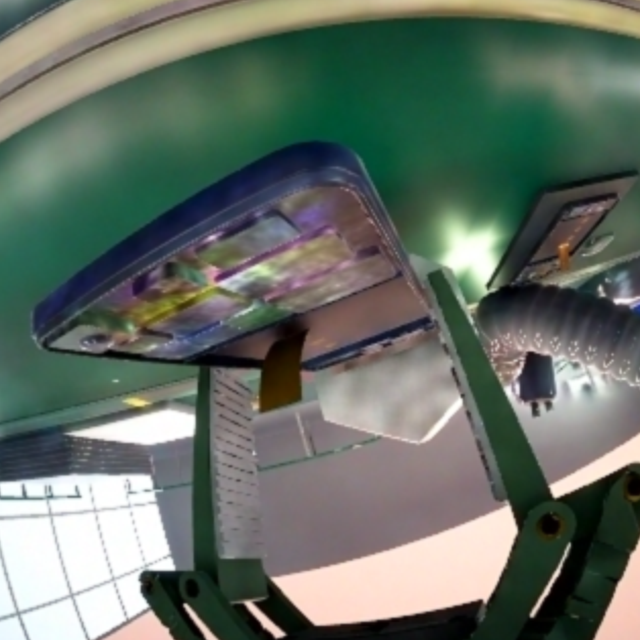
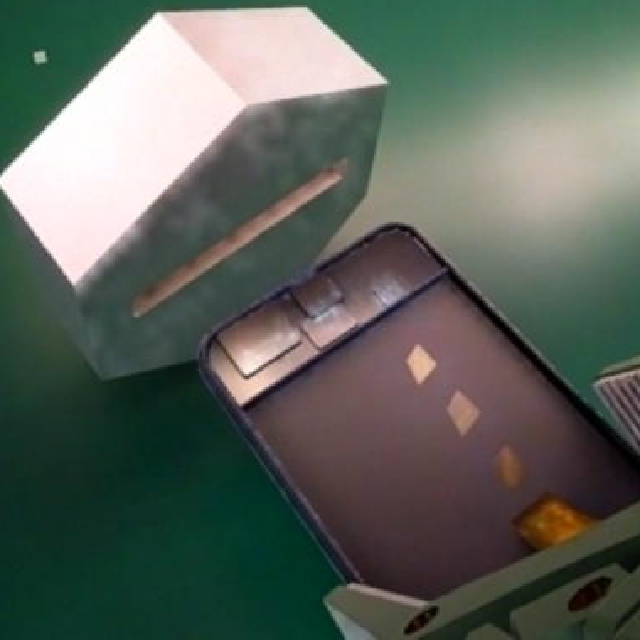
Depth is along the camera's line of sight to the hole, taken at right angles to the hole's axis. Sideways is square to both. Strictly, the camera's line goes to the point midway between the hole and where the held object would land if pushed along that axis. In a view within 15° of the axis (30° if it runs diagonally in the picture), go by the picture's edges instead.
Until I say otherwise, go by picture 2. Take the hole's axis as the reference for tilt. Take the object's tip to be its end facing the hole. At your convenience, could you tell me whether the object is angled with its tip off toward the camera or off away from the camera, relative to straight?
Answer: Away
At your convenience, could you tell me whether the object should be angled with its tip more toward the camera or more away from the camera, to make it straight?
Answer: Toward
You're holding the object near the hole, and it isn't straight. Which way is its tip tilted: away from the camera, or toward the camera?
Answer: away
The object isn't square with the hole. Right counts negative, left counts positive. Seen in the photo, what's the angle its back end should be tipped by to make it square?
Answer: -2°
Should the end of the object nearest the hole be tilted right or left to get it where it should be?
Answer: left
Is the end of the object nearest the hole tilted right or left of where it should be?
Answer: right
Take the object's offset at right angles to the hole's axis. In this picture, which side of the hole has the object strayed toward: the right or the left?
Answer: It has strayed toward the right.
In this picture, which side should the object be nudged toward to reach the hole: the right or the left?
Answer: It should be nudged toward the left.
